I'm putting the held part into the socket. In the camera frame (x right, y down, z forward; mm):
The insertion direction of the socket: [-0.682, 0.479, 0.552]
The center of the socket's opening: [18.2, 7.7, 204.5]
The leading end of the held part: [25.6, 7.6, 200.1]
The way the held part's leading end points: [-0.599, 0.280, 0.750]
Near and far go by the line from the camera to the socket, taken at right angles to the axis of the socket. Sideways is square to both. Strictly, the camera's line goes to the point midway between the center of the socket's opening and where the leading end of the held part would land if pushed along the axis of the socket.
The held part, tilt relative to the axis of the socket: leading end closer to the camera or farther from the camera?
Farther
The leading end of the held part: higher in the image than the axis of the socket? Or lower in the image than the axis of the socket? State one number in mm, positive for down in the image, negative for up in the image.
4.1
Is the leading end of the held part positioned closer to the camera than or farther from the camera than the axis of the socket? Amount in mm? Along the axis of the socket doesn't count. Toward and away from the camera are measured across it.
Farther, 0.2 mm
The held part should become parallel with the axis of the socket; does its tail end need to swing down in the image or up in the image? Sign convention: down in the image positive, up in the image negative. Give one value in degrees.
-8
